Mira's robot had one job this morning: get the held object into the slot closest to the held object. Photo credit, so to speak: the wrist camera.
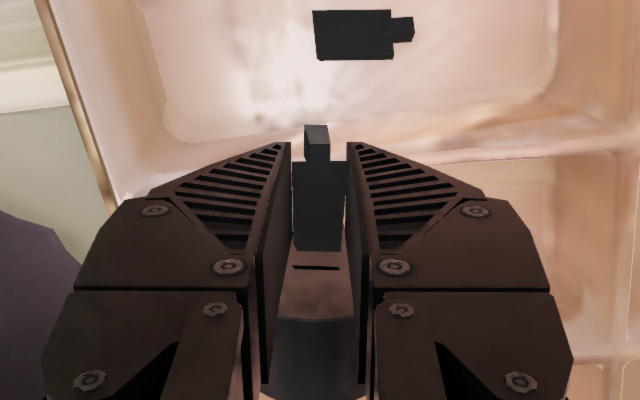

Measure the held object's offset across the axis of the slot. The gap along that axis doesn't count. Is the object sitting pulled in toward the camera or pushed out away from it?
Pulled in toward the camera, 5.6 mm.

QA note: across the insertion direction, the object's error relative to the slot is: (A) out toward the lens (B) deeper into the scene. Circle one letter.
A

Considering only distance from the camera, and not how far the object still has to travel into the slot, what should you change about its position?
Move it farther from the camera

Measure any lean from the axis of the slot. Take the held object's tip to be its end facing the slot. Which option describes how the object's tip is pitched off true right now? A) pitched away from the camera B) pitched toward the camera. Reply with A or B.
A
